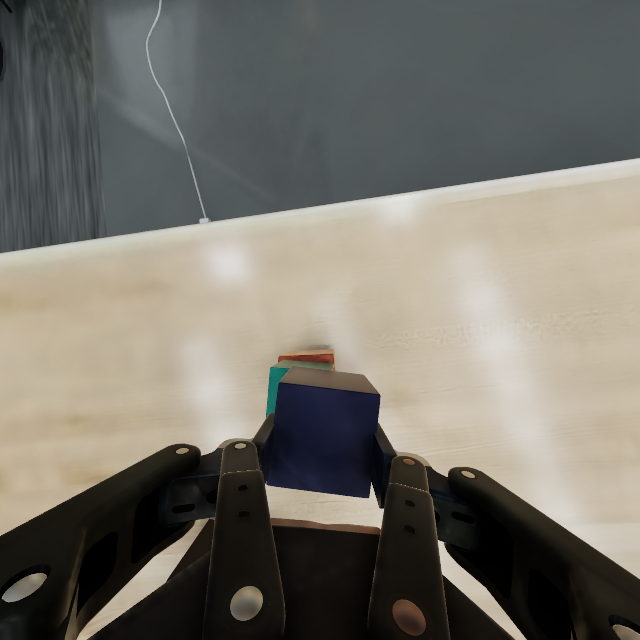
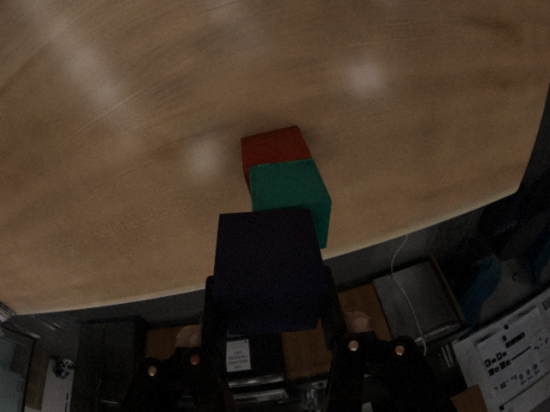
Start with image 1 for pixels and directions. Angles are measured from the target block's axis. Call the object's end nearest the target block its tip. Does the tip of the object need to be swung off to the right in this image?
Yes.
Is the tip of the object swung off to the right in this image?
No.
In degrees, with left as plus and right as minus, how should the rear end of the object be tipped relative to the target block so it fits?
+3.4°
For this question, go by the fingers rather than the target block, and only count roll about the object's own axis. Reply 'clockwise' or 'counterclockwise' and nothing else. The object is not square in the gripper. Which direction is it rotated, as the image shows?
clockwise
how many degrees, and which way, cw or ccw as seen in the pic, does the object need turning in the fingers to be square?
2.3° ccw
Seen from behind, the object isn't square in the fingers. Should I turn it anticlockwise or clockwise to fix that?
anticlockwise
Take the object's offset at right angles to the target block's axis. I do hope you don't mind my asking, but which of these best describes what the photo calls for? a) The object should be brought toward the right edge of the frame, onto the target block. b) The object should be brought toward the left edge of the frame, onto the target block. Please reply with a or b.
b
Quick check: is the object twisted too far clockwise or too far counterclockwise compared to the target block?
clockwise
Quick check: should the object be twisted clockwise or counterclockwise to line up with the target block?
counterclockwise
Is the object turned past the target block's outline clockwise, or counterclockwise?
clockwise
